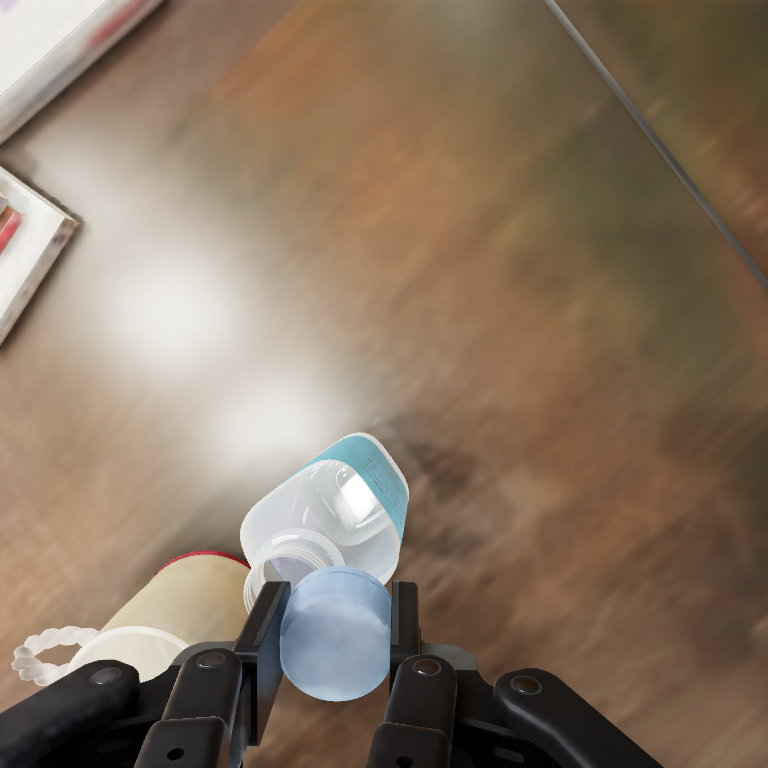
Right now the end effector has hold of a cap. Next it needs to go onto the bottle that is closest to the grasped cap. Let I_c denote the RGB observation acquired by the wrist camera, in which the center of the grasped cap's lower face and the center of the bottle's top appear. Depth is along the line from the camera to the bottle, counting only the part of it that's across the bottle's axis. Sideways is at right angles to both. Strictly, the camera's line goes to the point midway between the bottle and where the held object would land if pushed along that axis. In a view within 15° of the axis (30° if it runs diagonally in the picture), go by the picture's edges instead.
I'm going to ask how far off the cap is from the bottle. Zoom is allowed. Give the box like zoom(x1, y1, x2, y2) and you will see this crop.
zoom(200, 458, 510, 768)
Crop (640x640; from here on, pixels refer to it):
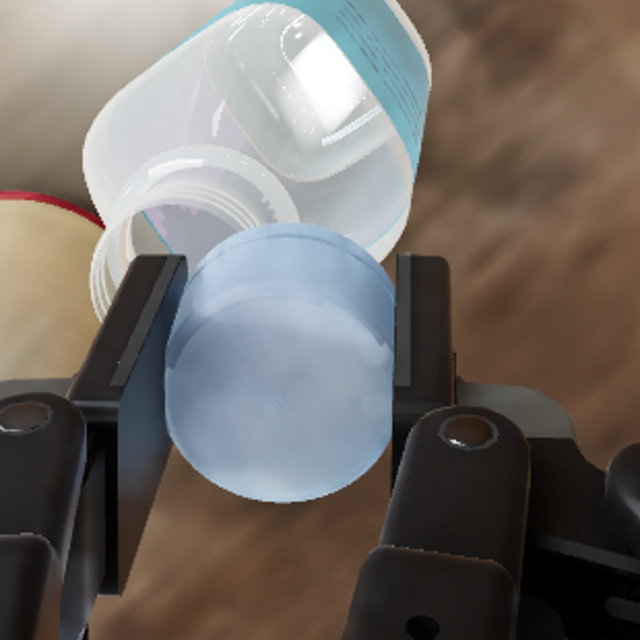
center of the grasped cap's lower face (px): (290, 325)
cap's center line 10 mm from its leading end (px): (283, 370)
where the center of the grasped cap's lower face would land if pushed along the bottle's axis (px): (302, 293)
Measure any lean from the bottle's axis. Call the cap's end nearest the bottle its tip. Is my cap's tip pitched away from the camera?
No.
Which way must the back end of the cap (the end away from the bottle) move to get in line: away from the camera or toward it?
Toward it
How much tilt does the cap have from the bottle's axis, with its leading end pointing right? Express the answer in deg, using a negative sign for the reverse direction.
-7
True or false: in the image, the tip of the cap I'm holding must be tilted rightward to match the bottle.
True
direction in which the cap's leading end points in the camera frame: [0.02, -0.17, 0.99]
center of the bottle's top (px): (177, 287)
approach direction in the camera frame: [0.09, -0.04, 1.00]
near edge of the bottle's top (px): (216, 207)
